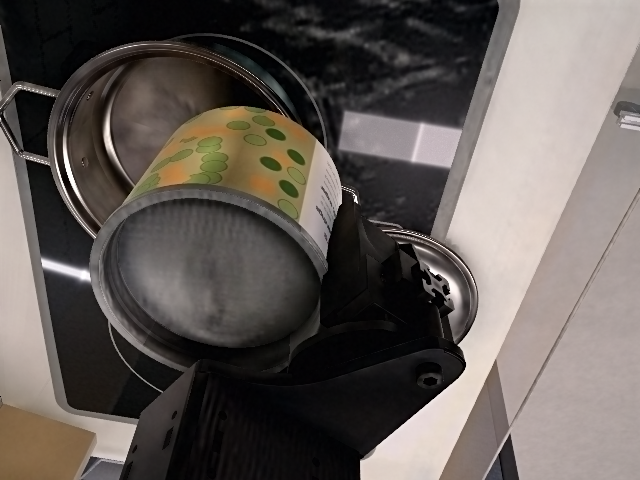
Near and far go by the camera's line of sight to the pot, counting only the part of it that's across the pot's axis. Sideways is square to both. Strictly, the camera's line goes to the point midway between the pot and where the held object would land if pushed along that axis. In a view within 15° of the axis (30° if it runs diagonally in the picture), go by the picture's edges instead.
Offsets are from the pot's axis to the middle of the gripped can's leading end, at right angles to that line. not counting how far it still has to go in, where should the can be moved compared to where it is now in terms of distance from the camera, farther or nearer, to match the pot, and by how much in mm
farther, 14.0 mm
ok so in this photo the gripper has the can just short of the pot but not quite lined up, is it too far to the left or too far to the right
too far to the right
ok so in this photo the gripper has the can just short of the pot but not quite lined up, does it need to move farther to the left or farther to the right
farther to the left
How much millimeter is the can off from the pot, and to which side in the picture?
23.9 mm to the right
